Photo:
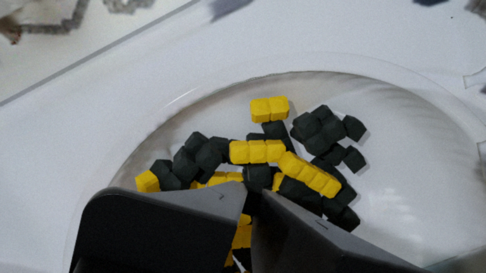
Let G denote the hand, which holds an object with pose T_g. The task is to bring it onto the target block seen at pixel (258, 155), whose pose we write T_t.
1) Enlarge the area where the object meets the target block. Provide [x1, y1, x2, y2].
[160, 100, 310, 250]
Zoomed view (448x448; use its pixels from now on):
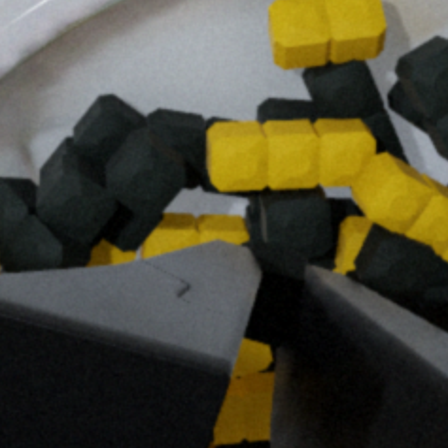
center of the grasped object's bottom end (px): [266, 279]
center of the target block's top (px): [294, 164]
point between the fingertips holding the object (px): [275, 288]
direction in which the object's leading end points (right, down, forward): [0.02, -0.37, 0.93]
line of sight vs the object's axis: 28°
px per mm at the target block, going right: 7.8
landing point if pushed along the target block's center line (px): [232, 165]
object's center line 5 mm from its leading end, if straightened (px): [272, 298]

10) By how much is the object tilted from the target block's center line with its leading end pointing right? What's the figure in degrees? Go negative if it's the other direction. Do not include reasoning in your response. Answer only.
8

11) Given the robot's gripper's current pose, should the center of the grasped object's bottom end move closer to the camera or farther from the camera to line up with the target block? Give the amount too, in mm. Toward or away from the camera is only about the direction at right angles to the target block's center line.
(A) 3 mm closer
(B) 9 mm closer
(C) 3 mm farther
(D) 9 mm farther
C

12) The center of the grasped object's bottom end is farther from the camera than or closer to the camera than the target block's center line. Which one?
closer
